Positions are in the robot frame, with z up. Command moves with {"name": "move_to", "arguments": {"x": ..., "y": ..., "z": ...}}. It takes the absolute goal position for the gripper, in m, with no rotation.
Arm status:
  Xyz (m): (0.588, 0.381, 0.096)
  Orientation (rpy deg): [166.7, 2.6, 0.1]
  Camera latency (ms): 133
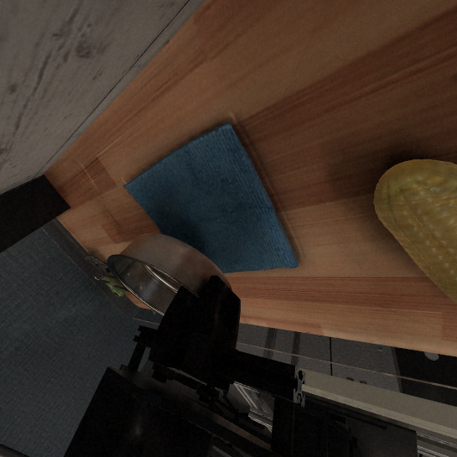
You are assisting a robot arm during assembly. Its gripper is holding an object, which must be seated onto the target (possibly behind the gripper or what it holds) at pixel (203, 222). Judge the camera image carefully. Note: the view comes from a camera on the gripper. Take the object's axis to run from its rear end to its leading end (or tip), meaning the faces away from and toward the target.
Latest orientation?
[166.7, 2.6, 0.1]
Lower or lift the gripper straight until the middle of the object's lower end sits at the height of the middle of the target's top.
{"name": "move_to", "arguments": {"x": 0.588, "y": 0.381, "z": 0.068}}
